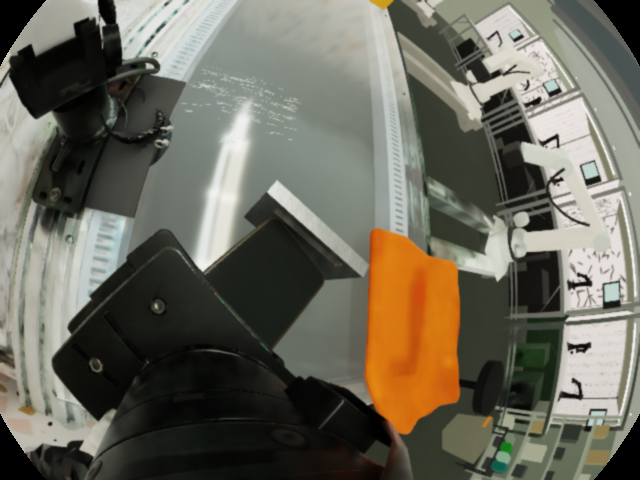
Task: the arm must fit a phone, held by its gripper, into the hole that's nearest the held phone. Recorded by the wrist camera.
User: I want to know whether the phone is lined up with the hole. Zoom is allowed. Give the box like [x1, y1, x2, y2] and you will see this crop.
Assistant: [220, 180, 400, 360]
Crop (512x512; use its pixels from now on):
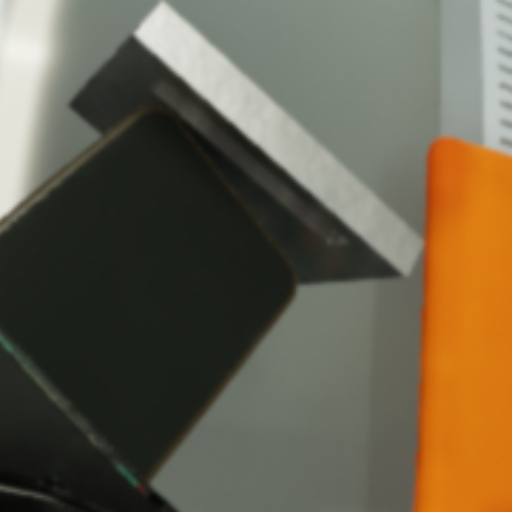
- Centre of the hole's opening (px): (252, 167)
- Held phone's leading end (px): (228, 193)
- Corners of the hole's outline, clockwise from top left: (148, 87), (162, 76), (351, 243), (331, 246)
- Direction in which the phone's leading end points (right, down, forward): [0.51, -0.55, 0.66]
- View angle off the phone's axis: 53 degrees
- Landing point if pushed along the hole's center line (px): (239, 177)
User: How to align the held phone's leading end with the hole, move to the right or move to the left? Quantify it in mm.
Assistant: Right, 1.5 mm
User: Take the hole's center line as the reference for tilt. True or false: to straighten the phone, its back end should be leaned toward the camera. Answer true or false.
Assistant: false
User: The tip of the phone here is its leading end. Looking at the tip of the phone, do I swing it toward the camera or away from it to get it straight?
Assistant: Toward
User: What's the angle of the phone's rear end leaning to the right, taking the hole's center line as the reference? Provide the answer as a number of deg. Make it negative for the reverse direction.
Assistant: -8
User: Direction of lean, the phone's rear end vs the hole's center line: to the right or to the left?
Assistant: Left
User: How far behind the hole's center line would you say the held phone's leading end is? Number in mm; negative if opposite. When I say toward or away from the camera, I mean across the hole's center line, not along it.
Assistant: 11.4
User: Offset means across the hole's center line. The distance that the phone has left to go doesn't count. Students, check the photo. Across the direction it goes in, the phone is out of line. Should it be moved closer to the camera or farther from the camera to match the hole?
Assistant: Closer
